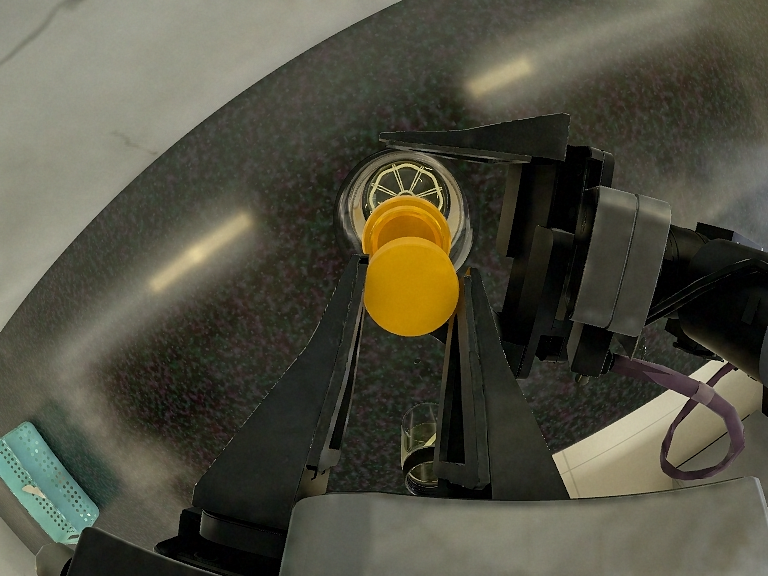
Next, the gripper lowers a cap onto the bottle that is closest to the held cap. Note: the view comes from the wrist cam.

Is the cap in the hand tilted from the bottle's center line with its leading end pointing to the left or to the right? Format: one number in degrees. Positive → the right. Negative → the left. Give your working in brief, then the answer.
Leading end at [410, 281]
10 mm back along its center line: [410, 290]
If it were straight, that would be at [410, 289]
The difference has a component of 0.1 px to the left
At about 3.36 px/mm, that's 0.1 / 3.36 = 0.0 mm
Its rear end leans asin(0.0 / 10) = 0° that way
=> 0

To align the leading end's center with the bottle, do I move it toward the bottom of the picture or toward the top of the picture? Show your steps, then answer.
Leading end at [410, 281], bottle at [406, 247]
Gap along the axis ≈ 2.1 mm
Pushed straight on, it lands at [410, 279]
Its miss has a component of 32.0 px toward the bottom of the picture
Scale that way ≈ 3.02 px/mm
Offset = 32.0 / 3.02 = 10.6 mm
=> Up

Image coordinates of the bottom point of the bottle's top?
[406, 285]

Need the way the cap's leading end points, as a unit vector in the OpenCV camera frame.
[0.05, -0.28, 0.96]

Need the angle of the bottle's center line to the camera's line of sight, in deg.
10 degrees

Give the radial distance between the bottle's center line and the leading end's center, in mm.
10.7 mm

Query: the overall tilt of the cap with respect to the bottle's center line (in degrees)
1 degree
